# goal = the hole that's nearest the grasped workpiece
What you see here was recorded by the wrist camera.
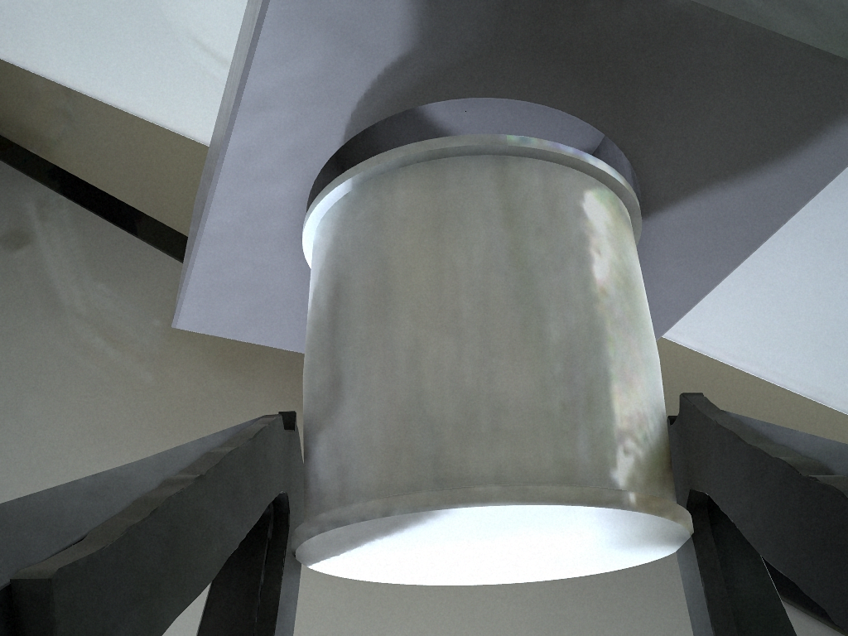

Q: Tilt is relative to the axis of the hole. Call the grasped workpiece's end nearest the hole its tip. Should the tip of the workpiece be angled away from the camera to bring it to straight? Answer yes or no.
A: yes
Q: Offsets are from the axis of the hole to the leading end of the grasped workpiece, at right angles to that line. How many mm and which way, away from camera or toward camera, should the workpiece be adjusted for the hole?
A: 8.4 mm away from the camera.
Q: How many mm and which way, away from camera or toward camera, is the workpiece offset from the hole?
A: 8.4 mm toward the camera.
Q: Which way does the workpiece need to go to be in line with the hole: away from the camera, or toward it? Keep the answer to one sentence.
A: It needs to go away from the camera.
